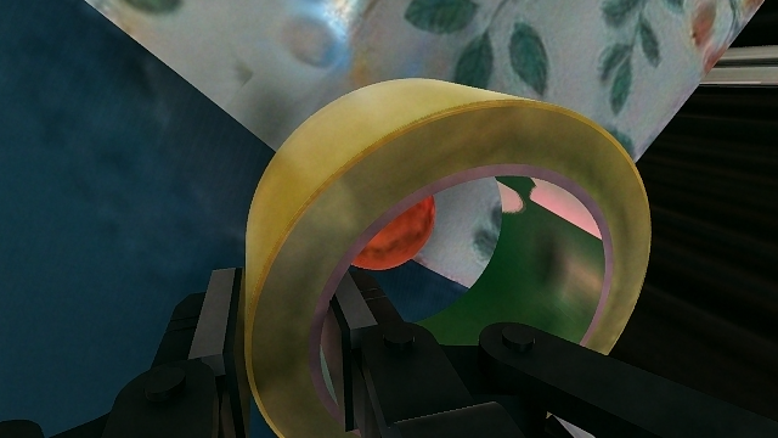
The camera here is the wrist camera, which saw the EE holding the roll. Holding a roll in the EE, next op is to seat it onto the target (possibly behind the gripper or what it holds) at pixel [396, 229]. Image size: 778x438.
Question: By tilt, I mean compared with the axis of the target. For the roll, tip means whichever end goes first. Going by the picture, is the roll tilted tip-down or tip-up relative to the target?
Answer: tip-up
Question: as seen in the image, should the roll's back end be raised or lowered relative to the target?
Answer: it should be raised.
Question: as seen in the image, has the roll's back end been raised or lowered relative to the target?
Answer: it's been lowered.
